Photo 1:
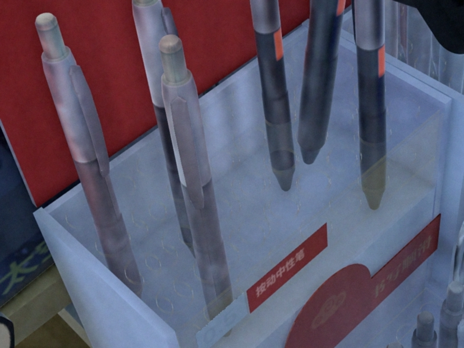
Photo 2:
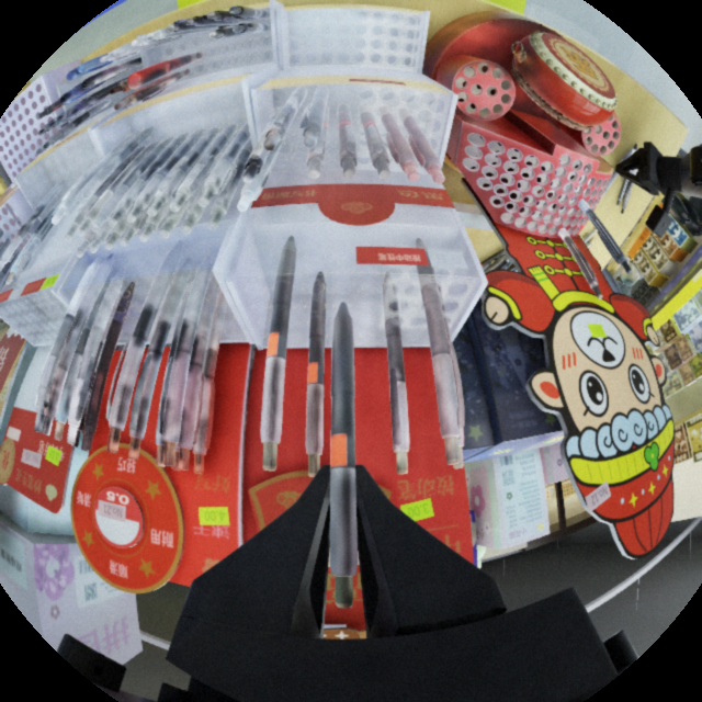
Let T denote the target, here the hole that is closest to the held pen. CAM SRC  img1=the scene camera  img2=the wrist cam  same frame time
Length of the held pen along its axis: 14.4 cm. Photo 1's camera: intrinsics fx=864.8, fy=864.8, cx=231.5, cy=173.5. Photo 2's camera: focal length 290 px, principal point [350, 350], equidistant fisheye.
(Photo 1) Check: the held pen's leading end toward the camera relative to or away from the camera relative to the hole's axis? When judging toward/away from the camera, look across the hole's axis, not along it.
Away
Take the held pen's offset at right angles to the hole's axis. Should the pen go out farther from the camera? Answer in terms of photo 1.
No
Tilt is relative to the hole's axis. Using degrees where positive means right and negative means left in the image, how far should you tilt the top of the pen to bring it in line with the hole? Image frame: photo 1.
-6°
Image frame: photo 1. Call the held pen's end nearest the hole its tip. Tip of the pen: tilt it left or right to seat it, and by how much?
Right by 6°
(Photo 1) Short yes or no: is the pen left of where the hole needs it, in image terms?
Yes
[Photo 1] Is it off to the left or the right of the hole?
left
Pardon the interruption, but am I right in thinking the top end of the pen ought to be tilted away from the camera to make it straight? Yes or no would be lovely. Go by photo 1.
Yes
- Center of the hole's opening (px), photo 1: [313, 181]
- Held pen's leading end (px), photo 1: [308, 162]
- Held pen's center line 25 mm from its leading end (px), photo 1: [313, 118]
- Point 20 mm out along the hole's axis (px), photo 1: [312, 145]
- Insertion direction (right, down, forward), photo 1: [0.09, 0.65, 0.76]
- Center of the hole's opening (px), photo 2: [343, 288]
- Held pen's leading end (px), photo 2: [343, 303]
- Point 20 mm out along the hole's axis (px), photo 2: [343, 316]
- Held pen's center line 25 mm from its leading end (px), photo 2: [343, 338]
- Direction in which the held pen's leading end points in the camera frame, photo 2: [-0.01, -0.80, 0.59]
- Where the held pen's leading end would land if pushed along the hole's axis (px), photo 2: [342, 291]
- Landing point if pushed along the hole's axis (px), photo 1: [309, 178]
